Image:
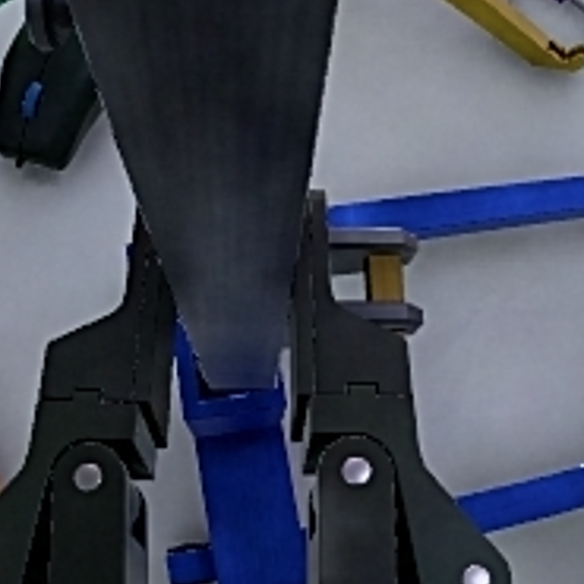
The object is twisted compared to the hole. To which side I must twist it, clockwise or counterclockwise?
Counterclockwise

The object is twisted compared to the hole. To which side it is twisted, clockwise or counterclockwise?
Clockwise

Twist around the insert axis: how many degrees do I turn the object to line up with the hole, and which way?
9°, counterclockwise

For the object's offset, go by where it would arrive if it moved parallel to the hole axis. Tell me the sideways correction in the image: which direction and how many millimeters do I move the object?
Left, 4.7 mm
